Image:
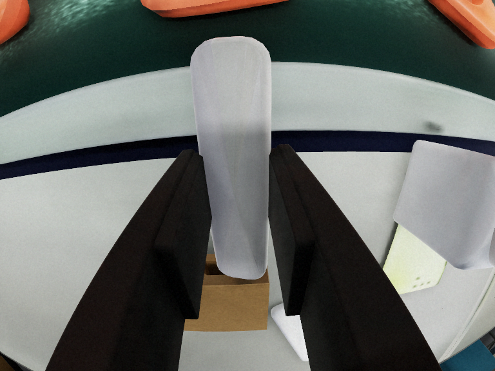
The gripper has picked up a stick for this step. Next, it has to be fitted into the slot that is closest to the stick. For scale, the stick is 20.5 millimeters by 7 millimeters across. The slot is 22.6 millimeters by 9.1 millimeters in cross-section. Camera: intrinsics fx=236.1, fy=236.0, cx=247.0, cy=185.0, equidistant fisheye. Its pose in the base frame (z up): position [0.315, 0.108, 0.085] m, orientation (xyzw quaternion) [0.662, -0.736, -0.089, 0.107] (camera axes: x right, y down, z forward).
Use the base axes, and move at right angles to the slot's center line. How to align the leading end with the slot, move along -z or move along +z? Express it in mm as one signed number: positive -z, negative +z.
9.6
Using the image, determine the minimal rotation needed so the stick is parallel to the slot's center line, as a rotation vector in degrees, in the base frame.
[0, 1, 0]
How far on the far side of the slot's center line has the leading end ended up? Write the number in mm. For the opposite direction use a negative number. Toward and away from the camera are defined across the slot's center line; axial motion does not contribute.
-10.5
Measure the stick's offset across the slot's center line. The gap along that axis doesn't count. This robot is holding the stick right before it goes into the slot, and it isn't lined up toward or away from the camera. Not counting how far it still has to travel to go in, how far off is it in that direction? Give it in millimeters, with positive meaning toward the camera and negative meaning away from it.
+10.5 mm
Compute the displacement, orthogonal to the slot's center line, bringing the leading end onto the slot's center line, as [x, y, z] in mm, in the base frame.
[2.9, 7.5, -9.6]
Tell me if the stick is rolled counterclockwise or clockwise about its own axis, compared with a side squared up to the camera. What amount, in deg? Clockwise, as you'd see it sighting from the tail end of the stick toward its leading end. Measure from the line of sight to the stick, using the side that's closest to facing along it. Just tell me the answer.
15 degrees clockwise
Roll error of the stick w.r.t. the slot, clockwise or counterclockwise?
Clockwise
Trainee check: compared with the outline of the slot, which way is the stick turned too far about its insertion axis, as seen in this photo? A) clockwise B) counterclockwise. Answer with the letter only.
A
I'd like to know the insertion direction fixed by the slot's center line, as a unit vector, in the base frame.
[-0.97, 0.05, -0.25]
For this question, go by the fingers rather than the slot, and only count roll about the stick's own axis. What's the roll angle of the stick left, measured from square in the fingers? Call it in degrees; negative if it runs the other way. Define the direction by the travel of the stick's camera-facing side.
13
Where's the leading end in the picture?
(242, 274)
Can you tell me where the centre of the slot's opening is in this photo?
(226, 267)
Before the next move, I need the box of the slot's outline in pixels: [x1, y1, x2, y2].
[203, 259, 250, 275]
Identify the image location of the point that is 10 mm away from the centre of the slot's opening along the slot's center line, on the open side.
(224, 253)
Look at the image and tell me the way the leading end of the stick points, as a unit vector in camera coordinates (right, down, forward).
[0.03, 0.85, 0.53]
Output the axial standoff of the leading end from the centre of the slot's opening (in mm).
6.6
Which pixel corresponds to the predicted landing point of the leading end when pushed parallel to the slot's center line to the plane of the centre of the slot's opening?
(243, 283)
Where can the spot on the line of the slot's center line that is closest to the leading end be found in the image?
(225, 258)
